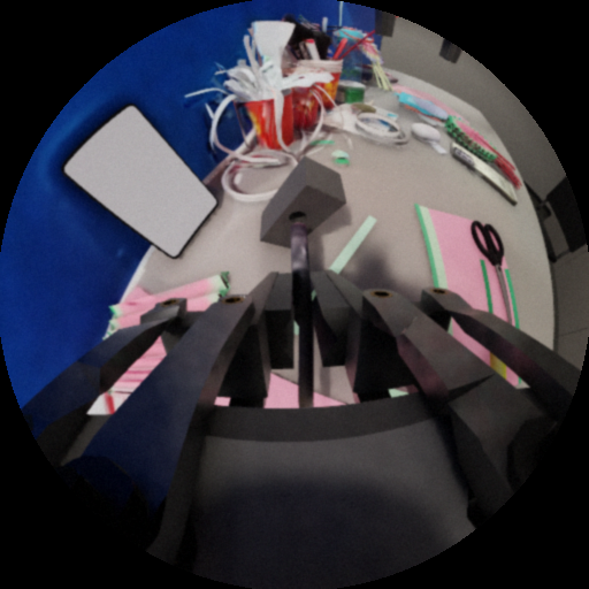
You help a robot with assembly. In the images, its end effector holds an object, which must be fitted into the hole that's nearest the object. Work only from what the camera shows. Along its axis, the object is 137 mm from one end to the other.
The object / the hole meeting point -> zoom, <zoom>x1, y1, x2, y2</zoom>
<zoom>240, 190, 360, 310</zoom>
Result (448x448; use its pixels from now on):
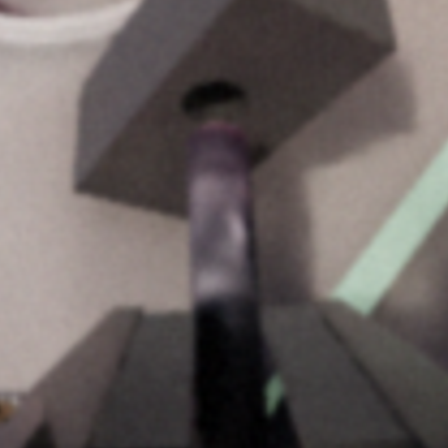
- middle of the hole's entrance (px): (216, 103)
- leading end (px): (217, 135)
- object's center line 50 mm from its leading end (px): (228, 404)
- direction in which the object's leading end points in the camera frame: [-0.03, -0.95, 0.31]
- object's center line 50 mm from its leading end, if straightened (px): (225, 405)
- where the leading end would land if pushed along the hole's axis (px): (216, 104)

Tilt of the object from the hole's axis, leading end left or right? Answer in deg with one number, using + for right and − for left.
-1
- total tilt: 1°
